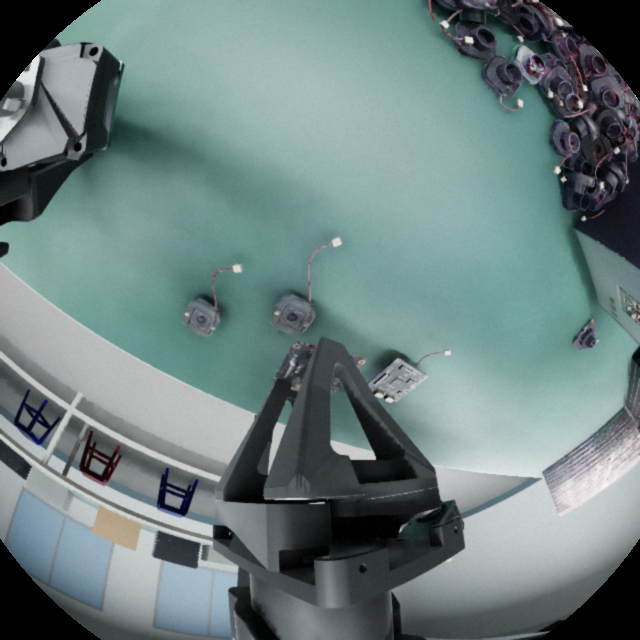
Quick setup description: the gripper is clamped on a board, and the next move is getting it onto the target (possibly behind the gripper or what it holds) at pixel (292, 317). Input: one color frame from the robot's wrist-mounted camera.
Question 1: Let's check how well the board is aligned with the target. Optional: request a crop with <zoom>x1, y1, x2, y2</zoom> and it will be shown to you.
<zoom>200, 300, 360, 460</zoom>
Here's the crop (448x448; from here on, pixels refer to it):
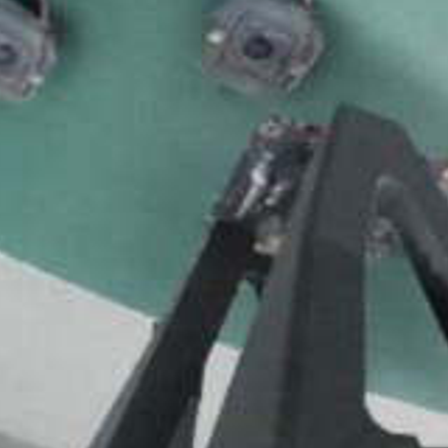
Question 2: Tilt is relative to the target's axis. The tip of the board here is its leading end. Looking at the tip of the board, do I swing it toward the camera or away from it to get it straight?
Away
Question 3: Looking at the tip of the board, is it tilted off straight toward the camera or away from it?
Toward
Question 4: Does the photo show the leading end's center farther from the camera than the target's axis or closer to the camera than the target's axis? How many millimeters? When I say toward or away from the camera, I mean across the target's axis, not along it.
7 mm farther
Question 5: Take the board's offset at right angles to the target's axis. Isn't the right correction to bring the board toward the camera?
Yes
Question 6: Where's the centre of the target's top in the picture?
(258, 49)
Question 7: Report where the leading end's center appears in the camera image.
(328, 190)
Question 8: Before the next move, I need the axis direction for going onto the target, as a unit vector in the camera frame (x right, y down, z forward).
[-0.02, -0.58, 0.81]
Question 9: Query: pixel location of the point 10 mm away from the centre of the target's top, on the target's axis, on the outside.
(255, 76)
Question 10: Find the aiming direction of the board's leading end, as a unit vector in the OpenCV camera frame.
[0.02, -0.74, 0.67]
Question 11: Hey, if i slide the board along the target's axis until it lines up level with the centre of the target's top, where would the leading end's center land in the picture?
(326, 75)
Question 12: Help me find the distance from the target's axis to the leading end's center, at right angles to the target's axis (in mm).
17
